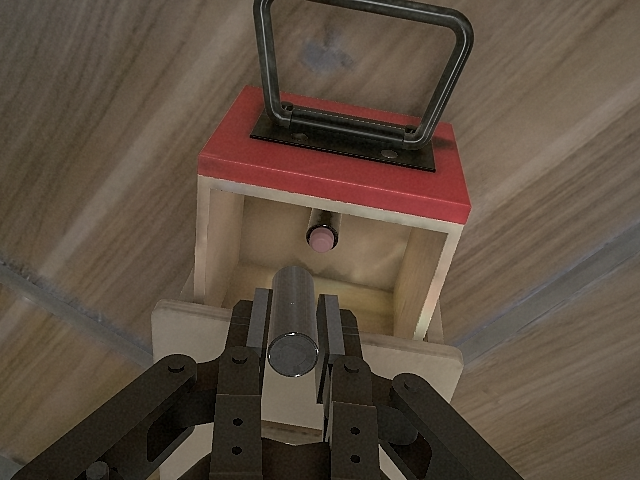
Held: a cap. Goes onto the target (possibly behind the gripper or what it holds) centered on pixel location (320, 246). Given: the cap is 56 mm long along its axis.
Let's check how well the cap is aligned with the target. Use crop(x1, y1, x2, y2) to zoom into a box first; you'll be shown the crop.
crop(200, 230, 360, 390)
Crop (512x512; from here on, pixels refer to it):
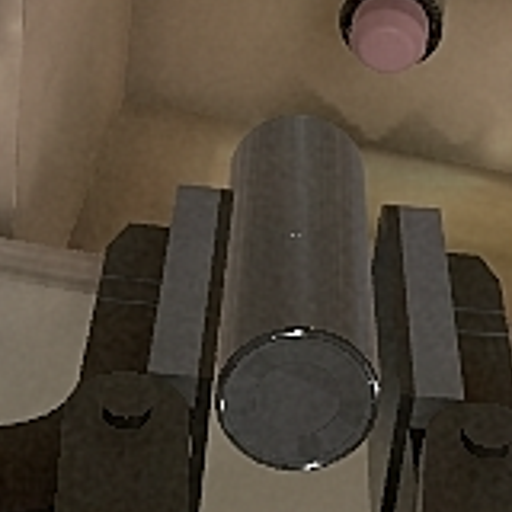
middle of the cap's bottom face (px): (296, 175)
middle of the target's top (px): (386, 52)
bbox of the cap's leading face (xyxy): [229, 114, 364, 236]
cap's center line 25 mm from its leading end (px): (297, 263)
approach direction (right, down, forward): [0.10, -0.56, 0.82]
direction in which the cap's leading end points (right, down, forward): [-0.05, -0.36, 0.93]
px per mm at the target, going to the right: 6.7
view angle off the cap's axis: 26°
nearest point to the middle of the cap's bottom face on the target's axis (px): (365, 169)
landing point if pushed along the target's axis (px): (323, 58)
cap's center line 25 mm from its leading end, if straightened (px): (269, 299)

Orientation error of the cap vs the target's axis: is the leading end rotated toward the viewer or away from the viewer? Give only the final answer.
away

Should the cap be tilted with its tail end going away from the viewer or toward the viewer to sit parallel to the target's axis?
away

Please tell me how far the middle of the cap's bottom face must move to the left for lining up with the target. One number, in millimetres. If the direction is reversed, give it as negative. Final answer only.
-9

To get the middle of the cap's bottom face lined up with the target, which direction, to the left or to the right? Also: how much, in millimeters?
9 mm right

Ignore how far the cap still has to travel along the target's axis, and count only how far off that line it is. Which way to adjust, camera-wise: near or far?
Near.

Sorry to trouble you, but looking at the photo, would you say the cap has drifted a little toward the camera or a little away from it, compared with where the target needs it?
away

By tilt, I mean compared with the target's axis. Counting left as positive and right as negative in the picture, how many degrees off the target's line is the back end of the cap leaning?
-6°

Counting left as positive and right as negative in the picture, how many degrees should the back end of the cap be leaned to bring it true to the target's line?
6°
